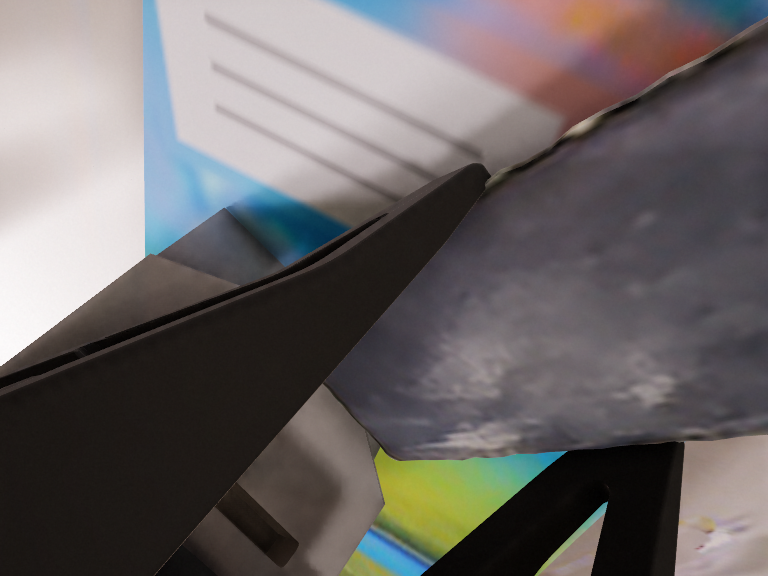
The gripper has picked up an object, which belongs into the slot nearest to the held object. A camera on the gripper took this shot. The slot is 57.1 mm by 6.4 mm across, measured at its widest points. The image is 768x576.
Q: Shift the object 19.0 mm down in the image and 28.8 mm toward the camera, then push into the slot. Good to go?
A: No. Swing the object's tail end 8° down in the image and 6° toward the camera, pivoting on its leading end. Then make that move, and push it straight in.

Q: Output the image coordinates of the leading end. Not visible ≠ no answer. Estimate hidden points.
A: [331, 391]

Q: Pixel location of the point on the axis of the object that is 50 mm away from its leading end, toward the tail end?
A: [490, 344]

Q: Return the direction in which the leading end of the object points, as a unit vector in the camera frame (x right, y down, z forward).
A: [-0.65, 0.31, 0.70]

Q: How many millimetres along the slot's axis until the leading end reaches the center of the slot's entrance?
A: 1.1 mm

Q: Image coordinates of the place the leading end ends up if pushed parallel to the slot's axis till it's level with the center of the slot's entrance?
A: [329, 391]

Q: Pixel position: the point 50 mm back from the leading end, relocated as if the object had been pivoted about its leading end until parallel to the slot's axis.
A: [471, 380]

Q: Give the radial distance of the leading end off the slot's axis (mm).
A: 34.5 mm
